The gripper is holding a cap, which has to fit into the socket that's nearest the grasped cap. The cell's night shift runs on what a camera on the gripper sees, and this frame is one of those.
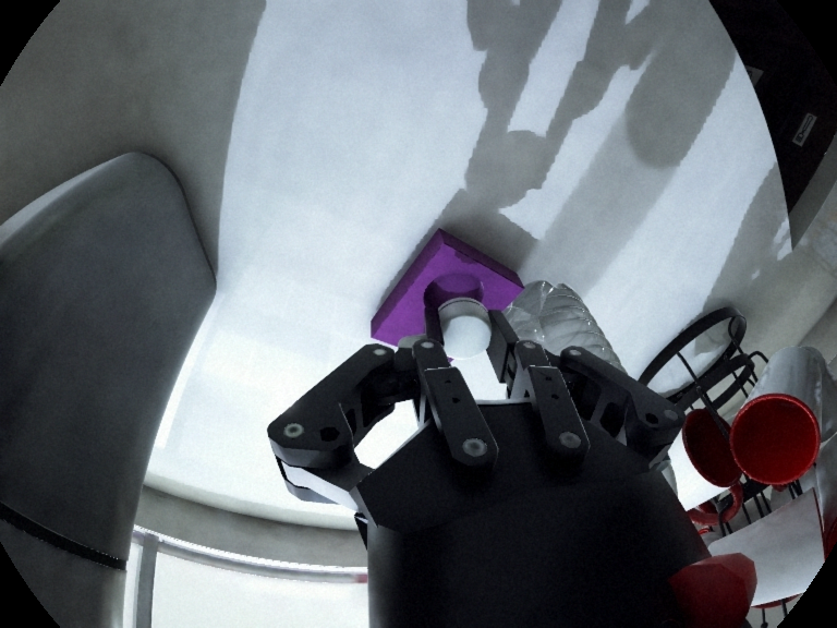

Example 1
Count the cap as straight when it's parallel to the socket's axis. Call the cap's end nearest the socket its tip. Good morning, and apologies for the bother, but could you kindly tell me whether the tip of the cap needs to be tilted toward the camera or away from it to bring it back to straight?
Toward

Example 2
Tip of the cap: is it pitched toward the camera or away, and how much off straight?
Away, 11°

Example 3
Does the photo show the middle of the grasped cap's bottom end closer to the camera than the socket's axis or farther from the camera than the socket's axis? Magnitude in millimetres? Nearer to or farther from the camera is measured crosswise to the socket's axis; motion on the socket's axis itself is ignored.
closer, 0.5 mm
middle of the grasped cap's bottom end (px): [461, 321]
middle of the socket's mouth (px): [454, 296]
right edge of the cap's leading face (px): [488, 314]
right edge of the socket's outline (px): [483, 288]
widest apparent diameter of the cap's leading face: 56 px
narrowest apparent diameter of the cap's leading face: 46 px
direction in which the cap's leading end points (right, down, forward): [0.00, -0.54, 0.84]
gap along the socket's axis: 21.8 mm
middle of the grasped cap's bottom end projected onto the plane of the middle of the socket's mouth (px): [453, 295]
